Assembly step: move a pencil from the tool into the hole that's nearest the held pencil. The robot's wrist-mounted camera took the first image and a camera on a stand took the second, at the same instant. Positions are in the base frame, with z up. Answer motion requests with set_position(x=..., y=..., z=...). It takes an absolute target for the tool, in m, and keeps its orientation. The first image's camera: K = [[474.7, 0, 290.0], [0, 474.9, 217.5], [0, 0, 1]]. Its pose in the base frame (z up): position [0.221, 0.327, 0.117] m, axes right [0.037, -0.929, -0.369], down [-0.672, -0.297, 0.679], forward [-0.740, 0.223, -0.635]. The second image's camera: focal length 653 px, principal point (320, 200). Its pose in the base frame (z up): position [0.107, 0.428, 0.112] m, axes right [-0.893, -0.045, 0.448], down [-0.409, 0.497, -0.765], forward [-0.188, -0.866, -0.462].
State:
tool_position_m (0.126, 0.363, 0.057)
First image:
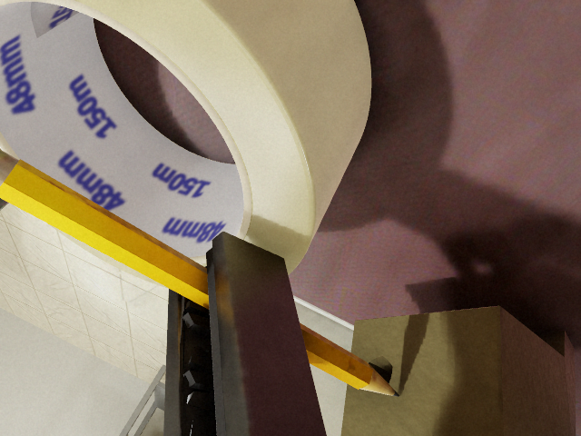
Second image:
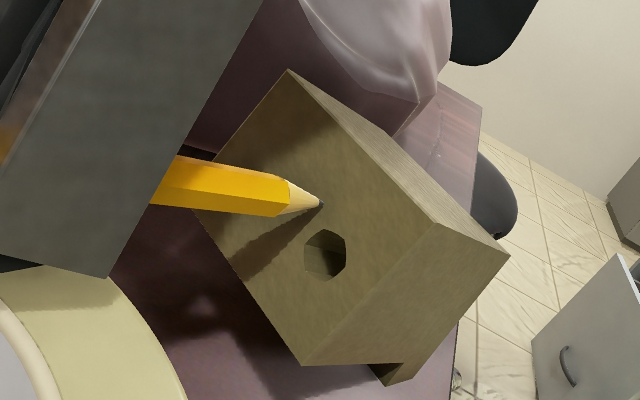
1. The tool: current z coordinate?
0.057 m
